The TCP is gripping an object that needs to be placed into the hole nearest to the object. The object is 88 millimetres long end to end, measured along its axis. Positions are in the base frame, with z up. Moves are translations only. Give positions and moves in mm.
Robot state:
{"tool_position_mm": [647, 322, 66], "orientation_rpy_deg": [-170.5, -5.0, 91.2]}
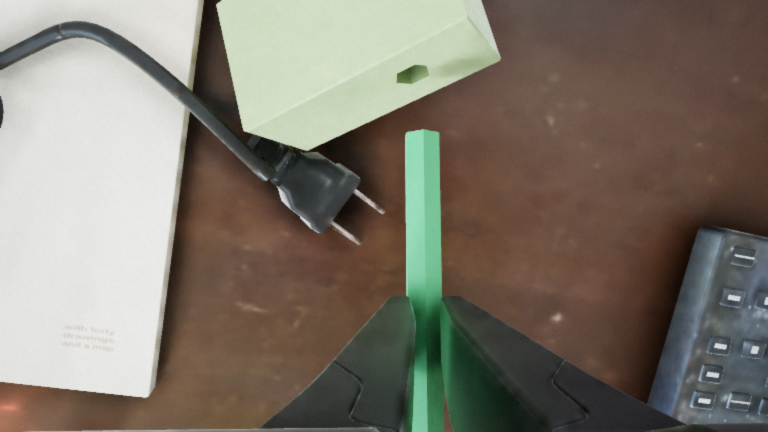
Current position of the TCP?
[647, 322, 66]
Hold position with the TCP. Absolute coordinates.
[647, 322, 66]
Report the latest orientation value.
[-170.5, -5.0, 91.2]
